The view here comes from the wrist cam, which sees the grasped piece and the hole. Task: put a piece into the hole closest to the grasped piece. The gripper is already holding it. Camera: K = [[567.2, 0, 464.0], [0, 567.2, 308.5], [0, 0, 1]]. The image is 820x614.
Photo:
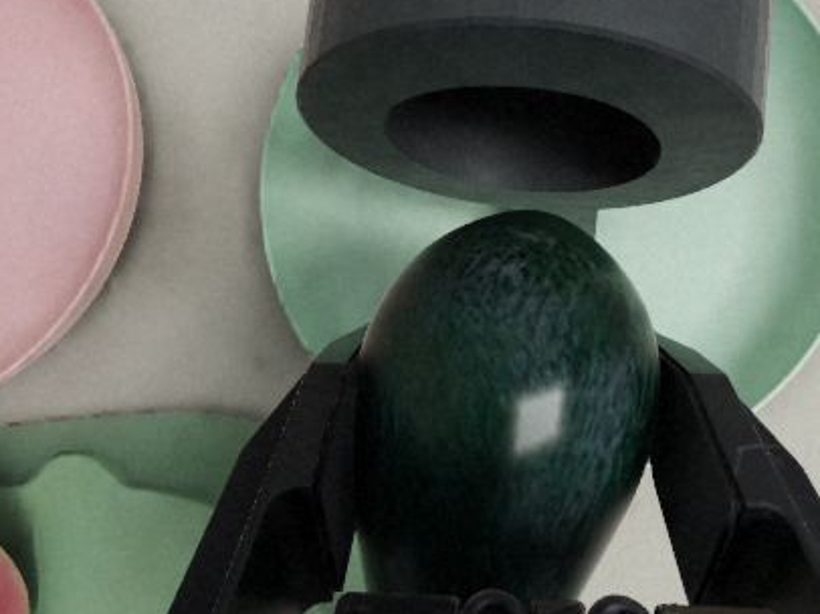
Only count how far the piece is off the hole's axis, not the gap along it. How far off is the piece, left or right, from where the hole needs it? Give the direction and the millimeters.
6 mm right

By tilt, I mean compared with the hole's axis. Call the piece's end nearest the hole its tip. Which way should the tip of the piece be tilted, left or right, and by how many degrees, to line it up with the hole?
Left, 6 degrees

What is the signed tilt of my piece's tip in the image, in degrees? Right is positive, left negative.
6°

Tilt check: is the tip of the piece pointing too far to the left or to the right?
right

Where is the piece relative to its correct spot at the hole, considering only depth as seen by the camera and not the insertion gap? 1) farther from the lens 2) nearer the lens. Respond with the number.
2
